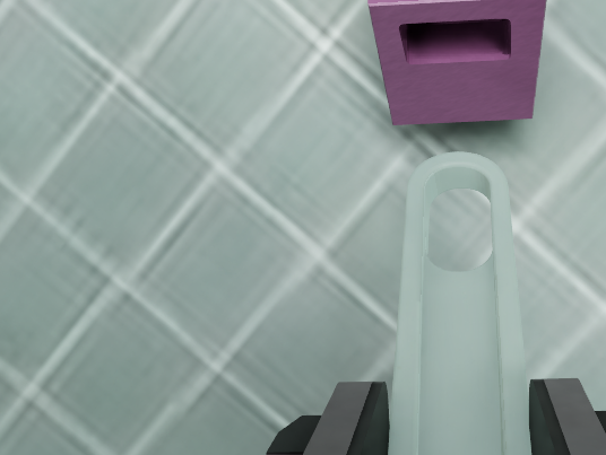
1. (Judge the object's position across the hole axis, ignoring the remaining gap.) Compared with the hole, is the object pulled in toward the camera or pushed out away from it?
Pushed out
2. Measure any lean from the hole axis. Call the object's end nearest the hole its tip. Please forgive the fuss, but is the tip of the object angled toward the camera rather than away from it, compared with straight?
No
